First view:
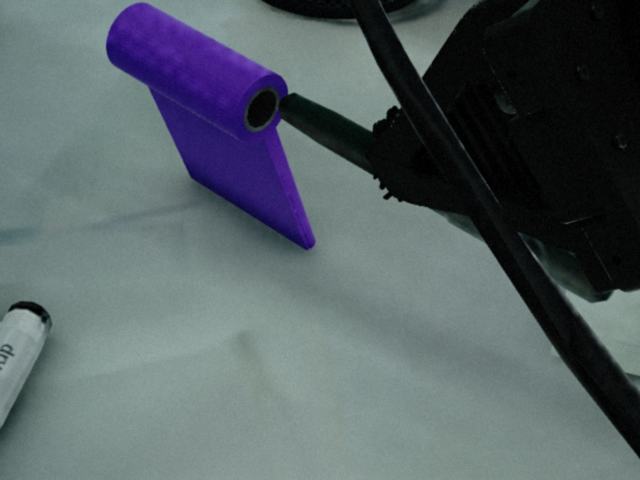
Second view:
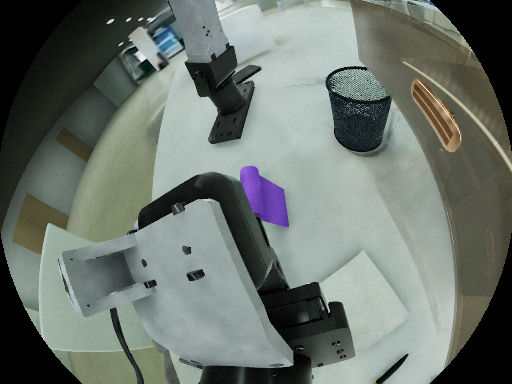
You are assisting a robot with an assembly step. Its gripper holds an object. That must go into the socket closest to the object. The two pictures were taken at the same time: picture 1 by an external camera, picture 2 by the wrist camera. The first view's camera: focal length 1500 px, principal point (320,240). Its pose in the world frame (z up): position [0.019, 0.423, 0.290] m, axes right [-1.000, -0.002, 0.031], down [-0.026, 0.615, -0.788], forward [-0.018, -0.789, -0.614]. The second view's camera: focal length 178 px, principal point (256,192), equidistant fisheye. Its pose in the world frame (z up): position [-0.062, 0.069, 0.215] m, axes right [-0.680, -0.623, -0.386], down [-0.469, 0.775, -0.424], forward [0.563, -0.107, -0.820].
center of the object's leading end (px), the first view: (282,102)
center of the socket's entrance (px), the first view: (261,109)
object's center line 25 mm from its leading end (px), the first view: (356,143)
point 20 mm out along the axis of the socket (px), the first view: (313,138)
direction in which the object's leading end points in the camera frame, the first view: [-0.82, -0.48, 0.32]
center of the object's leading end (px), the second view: (256,217)
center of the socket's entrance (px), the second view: (251,216)
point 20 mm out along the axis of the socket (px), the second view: (252,235)
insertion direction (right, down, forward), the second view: [-0.06, -0.88, 0.48]
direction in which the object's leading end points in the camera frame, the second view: [-0.28, -0.88, 0.39]
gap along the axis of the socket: 2.8 mm
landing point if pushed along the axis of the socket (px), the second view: (255,214)
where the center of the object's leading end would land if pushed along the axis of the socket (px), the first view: (275,98)

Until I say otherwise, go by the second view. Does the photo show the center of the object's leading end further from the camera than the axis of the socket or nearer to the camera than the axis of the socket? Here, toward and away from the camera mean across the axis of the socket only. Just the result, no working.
nearer

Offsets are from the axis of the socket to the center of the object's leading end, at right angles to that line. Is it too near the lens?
Yes

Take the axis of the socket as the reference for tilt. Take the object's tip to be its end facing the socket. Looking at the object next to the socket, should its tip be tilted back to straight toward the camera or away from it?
Its tip should be tilted back away from the camera.
